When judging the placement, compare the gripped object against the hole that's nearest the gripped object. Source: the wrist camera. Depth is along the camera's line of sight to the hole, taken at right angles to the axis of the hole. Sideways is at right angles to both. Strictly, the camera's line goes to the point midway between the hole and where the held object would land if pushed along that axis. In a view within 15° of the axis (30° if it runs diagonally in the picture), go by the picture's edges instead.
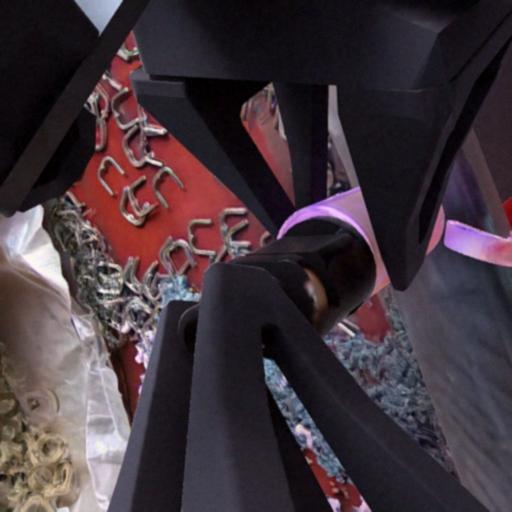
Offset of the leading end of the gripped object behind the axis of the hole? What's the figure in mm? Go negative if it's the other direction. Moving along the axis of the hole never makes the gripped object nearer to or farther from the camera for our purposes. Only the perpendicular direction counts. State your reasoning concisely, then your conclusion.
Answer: Leading end at [329, 265], hole at [321, 262]
Gap along the axis ≈ 3.7 mm
Pushed straight in, it lands at [335, 261]
Its miss has a component of 13.1 px toward the viewer
Scale that way ≈ 3.1 px/mm
Offset = 13.1 / 3.1 = 4.2 mm
Answer: -4.2
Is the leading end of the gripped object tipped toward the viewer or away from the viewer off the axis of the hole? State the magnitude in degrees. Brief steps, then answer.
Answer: If it were straight, the gripped object would be seen about 33° from end-on
It's seen about 32° from end-on
Its rear end leans 33 - 32 = 1° toward the viewer, so its leading end points away from the viewer
Answer: away, 1°
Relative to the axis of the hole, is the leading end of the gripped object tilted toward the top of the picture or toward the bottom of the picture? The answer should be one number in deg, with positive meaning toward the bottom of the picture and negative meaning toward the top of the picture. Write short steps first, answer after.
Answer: Leading end at [329, 265]
20 mm back along its center line: [290, 289]
If it were straight, that would be at [289, 288]
The difference has a component of 1.7 px toward the bottom of the picture
At about 4.22 px/mm, that's 1.7 / 4.22 = 0.4 mm
Its rear end leans asin(0.4 / 20) = 1° that way, so its leading end points toward the top of the picture
Answer: -1
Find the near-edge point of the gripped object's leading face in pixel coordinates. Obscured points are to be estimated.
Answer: [369, 242]
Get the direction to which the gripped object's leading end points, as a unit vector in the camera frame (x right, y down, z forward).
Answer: [0.56, -0.27, 0.79]
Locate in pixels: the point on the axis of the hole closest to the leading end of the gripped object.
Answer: [314, 266]
